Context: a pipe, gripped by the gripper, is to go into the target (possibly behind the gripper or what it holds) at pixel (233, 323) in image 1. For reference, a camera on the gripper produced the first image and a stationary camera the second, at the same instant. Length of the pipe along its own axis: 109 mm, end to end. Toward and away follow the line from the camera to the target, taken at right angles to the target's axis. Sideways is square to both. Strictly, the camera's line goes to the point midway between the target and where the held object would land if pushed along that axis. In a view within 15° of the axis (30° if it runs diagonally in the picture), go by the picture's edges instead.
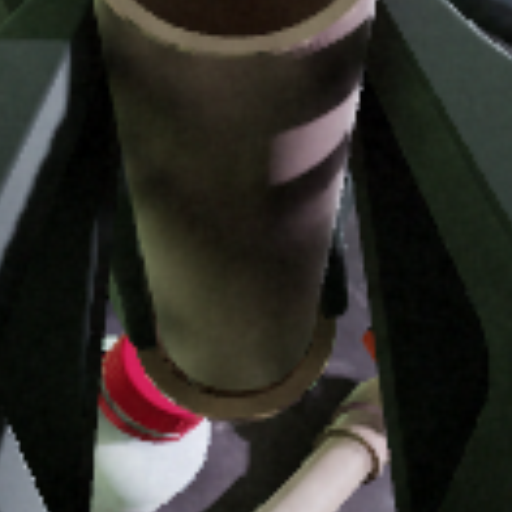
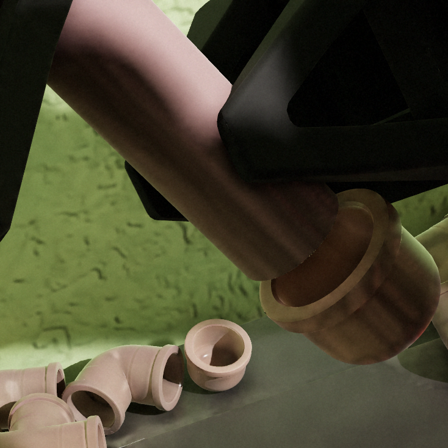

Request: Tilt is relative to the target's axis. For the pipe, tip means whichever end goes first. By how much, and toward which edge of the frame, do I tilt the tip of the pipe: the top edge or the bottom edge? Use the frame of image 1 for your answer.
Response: 3.9° toward the top edge
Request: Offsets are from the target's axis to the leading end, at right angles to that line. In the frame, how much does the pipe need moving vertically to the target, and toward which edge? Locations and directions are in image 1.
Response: 1.9 mm, toward the top edge
